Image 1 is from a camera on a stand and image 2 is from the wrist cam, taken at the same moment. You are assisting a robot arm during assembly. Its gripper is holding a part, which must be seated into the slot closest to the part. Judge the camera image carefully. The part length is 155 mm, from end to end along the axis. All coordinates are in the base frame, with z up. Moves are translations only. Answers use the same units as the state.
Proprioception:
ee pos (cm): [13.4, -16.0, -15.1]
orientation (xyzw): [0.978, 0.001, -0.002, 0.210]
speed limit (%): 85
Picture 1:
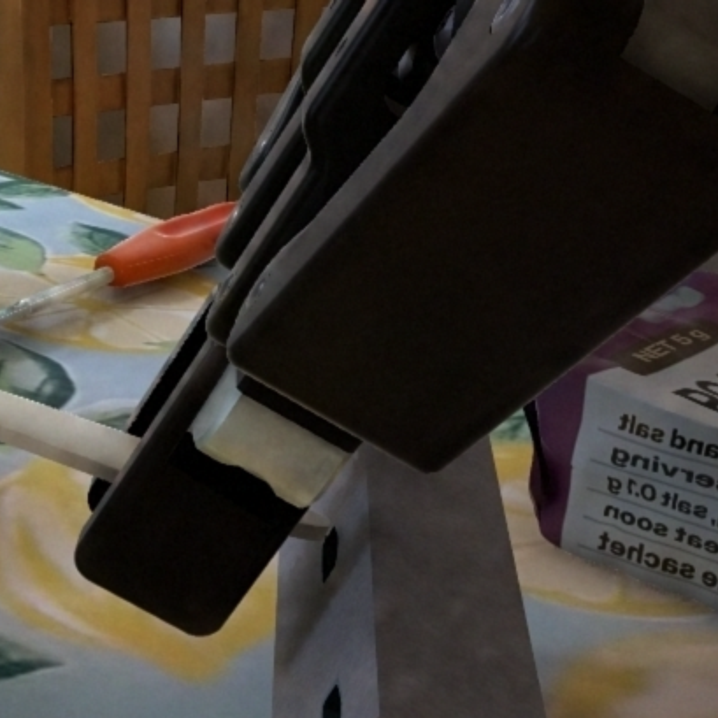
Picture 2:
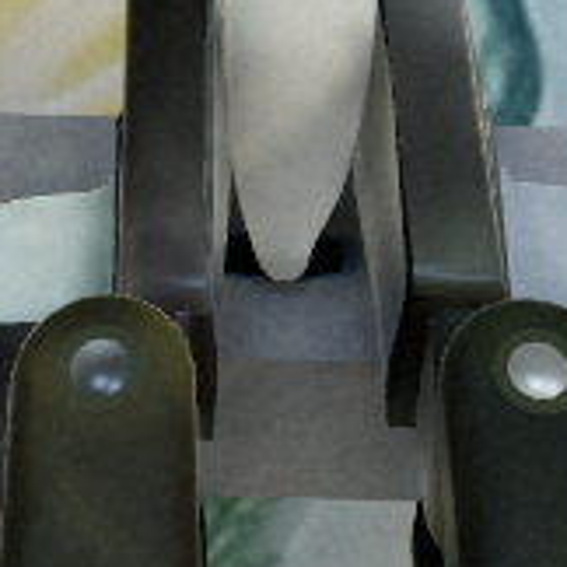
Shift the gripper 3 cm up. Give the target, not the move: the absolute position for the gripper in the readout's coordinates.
[13.4, -16.0, -12.1]
